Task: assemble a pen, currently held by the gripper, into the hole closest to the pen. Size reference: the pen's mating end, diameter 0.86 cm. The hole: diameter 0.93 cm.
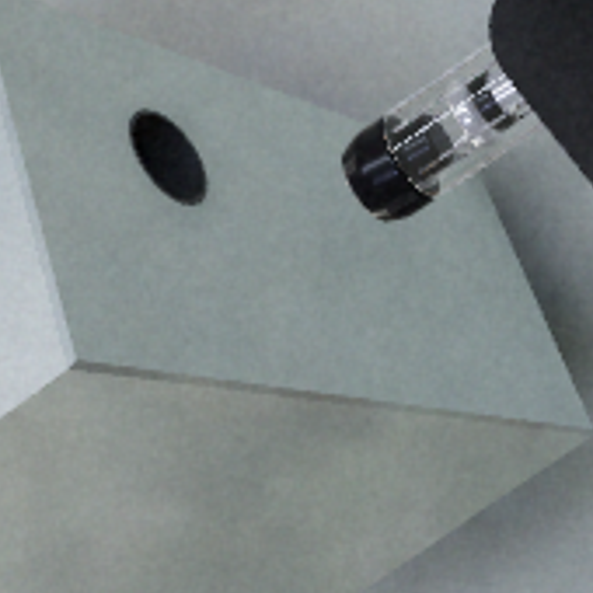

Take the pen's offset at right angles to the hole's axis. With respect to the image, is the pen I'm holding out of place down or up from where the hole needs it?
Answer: down

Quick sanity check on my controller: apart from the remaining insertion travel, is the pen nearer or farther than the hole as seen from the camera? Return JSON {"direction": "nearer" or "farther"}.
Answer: {"direction": "nearer"}
